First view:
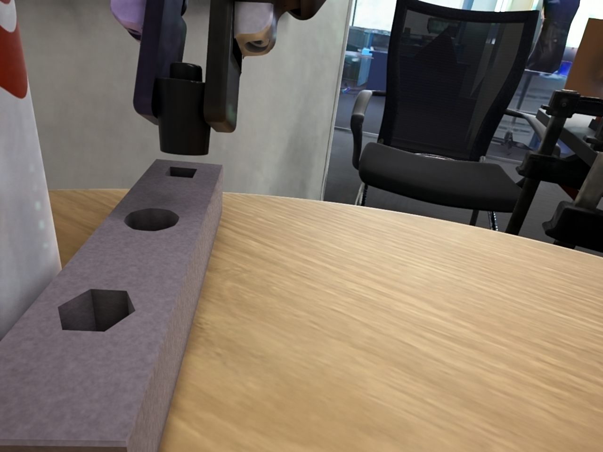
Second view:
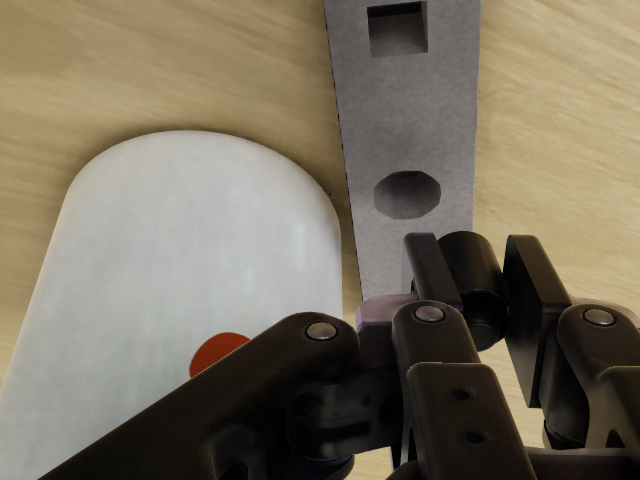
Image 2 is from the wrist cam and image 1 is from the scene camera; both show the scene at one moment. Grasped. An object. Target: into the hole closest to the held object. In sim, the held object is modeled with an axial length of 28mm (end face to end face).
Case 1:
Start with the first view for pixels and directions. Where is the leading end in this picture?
(184, 152)

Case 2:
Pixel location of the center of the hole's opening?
(152, 219)

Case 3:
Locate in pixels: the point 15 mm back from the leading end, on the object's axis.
(185, 106)

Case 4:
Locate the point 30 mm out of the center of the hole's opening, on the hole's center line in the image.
(147, 135)

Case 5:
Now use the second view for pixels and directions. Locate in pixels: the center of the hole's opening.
(406, 195)

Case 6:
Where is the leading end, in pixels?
(460, 256)

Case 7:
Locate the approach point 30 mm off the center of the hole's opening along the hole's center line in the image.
(415, 283)

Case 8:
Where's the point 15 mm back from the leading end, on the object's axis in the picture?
(468, 297)

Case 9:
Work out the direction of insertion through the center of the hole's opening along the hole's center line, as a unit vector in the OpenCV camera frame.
[0.00, -0.74, 0.68]

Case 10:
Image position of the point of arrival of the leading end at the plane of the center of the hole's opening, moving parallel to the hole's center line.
(449, 185)

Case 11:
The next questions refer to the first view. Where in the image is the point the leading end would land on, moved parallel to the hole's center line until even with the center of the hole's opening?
(185, 218)

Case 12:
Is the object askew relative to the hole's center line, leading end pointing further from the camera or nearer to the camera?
Nearer

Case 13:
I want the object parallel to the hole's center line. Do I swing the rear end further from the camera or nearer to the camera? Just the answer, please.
Nearer

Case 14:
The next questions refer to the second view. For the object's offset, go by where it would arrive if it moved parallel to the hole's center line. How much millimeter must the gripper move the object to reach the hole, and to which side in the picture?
11.3 mm to the left

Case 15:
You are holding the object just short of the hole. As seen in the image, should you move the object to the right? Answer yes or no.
No
